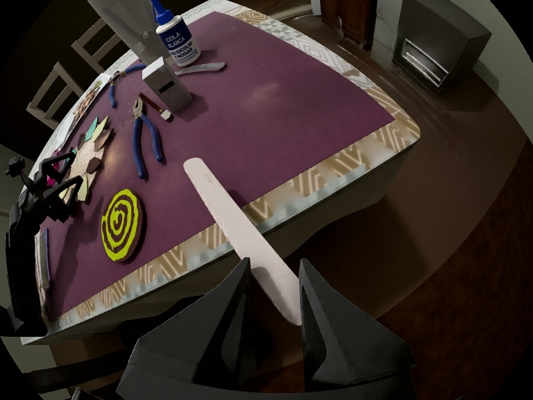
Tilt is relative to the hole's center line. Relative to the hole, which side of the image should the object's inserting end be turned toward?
Right

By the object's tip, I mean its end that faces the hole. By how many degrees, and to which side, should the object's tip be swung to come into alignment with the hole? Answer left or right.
8 degrees, right

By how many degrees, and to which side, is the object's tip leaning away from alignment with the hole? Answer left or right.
8 degrees, left

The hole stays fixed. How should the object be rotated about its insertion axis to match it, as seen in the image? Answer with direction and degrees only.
counterclockwise 27 degrees

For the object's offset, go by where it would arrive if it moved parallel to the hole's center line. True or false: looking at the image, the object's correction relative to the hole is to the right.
False

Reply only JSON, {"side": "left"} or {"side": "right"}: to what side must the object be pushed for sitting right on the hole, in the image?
{"side": "left"}

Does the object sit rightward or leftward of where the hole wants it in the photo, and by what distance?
Rightward, 4.9 mm

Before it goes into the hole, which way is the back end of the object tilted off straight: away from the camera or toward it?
The back end is tilted 20° toward the camera.
